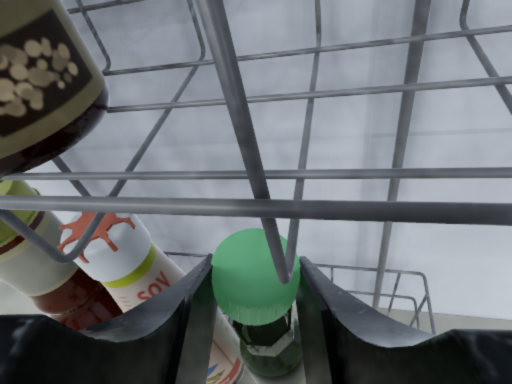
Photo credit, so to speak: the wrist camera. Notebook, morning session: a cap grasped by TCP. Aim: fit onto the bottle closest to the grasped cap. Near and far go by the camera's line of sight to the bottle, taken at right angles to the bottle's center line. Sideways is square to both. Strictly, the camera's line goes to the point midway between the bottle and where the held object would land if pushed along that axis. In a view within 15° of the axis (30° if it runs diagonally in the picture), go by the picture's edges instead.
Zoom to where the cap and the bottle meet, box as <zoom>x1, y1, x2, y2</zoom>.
<zoom>170, 210, 310, 350</zoom>
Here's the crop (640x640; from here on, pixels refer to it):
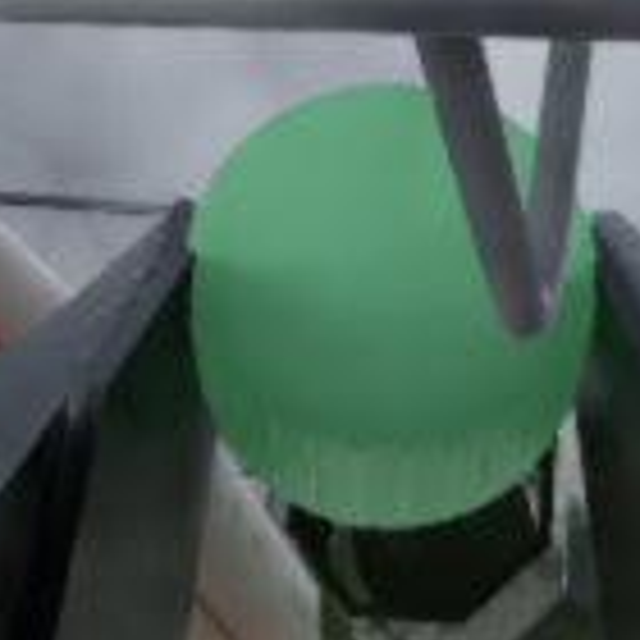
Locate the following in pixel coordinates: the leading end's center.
(389, 337)
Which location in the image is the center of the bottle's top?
(423, 479)
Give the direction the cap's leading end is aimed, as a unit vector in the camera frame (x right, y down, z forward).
[-0.01, 0.70, 0.72]
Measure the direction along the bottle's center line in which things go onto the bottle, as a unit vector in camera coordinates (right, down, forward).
[0.19, 0.69, 0.70]
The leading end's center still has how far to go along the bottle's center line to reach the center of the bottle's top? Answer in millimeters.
28 mm
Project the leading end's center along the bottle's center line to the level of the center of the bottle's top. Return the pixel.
(439, 461)
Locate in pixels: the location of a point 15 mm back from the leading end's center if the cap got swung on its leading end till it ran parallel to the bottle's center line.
(357, 256)
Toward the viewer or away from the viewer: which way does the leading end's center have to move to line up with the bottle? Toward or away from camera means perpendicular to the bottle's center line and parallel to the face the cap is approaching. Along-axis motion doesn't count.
Toward
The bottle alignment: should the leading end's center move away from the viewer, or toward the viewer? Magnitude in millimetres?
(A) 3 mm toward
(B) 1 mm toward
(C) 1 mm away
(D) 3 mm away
B
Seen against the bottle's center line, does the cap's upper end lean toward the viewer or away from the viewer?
Toward
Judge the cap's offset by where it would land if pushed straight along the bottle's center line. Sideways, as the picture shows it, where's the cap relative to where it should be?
Too far right
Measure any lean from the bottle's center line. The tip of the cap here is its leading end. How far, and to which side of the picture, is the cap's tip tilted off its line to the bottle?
10° to the left
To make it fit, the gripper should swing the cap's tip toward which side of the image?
Right
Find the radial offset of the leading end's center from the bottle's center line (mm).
3 mm
